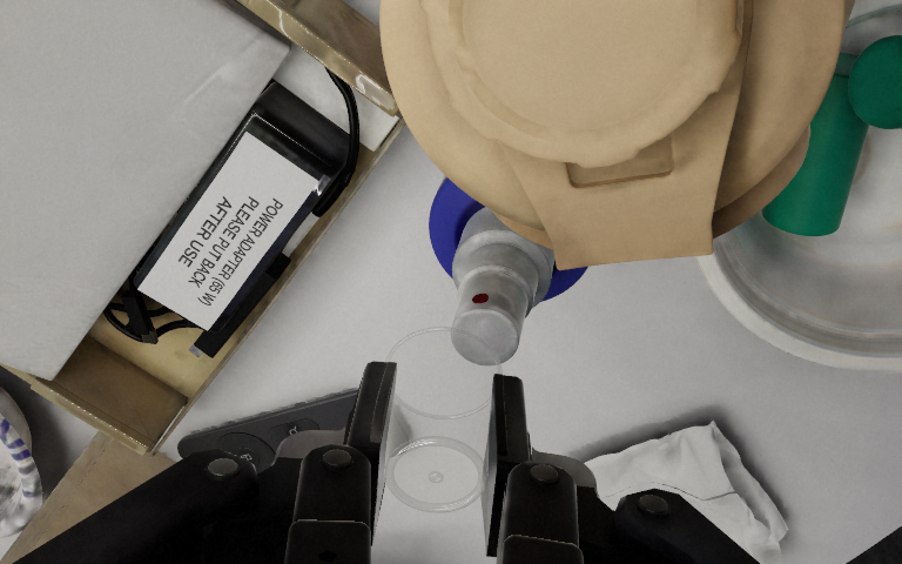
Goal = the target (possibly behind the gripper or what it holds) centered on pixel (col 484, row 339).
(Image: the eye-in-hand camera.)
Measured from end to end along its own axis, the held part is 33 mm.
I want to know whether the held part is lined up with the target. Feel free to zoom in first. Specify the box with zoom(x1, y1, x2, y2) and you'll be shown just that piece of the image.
zoom(300, 230, 600, 530)
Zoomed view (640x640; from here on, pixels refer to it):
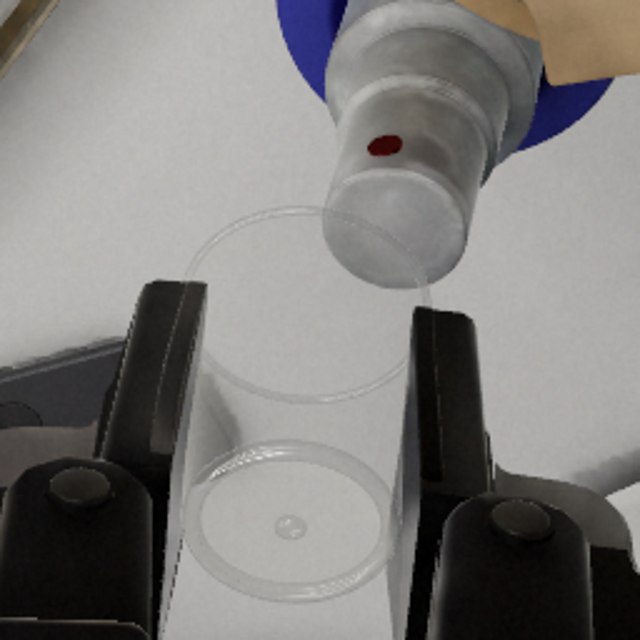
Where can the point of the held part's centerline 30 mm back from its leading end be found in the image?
(291, 505)
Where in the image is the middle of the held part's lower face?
(305, 305)
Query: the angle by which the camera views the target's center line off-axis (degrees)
37°
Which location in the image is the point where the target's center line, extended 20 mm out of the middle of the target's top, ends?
(365, 340)
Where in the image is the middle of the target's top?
(393, 232)
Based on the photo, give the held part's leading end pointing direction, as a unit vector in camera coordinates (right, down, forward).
[0.04, -0.55, 0.83]
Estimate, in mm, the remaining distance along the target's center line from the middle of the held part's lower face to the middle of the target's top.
18.4 mm
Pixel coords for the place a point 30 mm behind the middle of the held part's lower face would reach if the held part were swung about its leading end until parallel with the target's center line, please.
(247, 498)
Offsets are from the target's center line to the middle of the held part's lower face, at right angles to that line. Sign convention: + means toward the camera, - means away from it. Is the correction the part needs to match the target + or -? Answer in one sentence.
The correction is -.
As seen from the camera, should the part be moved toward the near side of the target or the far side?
far
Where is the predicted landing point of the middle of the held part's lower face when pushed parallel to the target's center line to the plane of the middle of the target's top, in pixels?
(335, 208)
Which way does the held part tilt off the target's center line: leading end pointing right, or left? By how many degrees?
left, 8°
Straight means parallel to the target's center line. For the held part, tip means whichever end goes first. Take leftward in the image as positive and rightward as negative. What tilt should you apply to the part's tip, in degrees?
-8°
